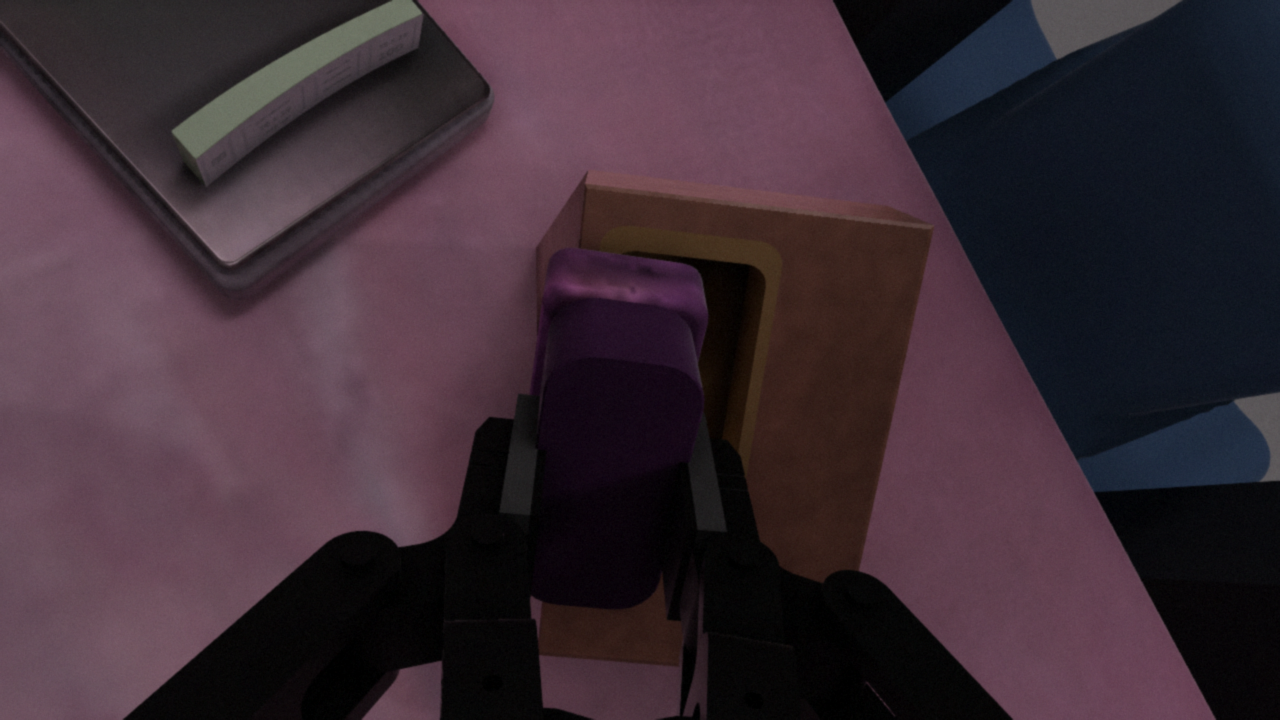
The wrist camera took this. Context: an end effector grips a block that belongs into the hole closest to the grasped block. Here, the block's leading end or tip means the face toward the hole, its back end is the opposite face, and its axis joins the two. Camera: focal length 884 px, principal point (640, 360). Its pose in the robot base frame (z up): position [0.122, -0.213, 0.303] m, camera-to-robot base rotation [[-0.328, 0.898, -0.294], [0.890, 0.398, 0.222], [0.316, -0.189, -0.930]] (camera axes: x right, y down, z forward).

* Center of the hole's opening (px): (672, 395)
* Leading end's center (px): (605, 379)
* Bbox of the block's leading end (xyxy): [519, 241, 704, 494]
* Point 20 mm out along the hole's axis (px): (678, 425)
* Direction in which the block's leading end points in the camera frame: [-0.05, -0.52, 0.85]
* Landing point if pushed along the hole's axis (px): (605, 366)
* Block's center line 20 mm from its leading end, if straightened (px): (605, 410)
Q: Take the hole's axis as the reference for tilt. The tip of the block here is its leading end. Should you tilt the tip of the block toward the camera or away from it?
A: away
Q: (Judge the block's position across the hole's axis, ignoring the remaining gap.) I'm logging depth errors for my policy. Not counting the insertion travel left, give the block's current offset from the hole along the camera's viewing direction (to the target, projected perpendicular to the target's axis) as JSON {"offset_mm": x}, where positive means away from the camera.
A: {"offset_mm": -8.7}
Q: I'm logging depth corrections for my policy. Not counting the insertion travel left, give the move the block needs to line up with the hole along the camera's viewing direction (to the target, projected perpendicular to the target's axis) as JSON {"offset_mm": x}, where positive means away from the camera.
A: {"offset_mm": 8.7}
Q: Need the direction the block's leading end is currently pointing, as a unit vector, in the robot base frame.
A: [-0.70, -0.06, -0.71]
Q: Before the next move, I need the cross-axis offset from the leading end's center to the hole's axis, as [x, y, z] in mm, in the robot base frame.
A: [0.1, 17.2, 1.2]
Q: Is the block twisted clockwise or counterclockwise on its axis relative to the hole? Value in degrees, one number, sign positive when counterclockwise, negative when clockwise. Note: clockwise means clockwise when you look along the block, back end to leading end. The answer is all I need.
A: -2
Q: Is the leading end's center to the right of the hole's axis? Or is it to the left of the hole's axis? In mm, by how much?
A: 14.9 mm left
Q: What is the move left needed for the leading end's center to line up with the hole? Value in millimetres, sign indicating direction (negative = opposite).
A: -14.9
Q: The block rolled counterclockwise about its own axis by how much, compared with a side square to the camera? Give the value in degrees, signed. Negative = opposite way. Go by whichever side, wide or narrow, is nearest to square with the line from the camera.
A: -10
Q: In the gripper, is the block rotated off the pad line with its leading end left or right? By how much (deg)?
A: 0 degrees
